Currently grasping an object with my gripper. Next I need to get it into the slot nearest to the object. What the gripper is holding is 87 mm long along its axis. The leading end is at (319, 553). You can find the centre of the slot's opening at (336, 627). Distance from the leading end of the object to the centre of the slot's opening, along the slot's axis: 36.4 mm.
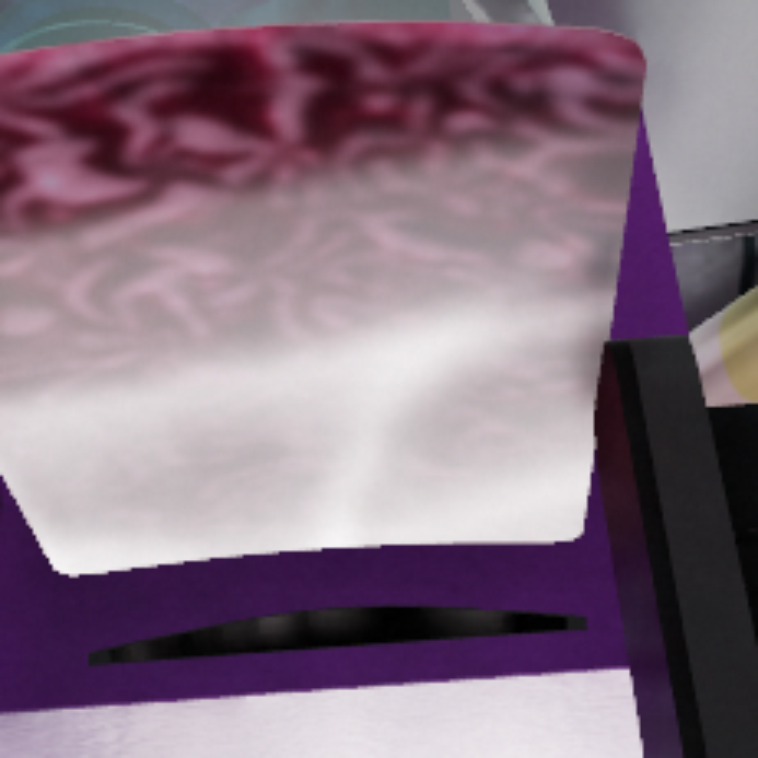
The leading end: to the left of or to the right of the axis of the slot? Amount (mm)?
right, 0.1 mm

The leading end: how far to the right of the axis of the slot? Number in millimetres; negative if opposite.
0.1

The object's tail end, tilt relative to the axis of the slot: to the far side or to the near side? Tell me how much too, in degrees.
far side, 1°

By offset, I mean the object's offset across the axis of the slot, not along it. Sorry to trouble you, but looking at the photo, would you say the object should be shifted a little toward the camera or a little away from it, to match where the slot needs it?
away

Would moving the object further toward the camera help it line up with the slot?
No

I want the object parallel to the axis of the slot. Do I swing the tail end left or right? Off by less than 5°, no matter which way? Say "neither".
neither
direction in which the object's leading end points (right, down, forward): [0.06, 0.65, 0.76]
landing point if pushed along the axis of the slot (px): (344, 659)
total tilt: 1°
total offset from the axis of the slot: 4.1 mm
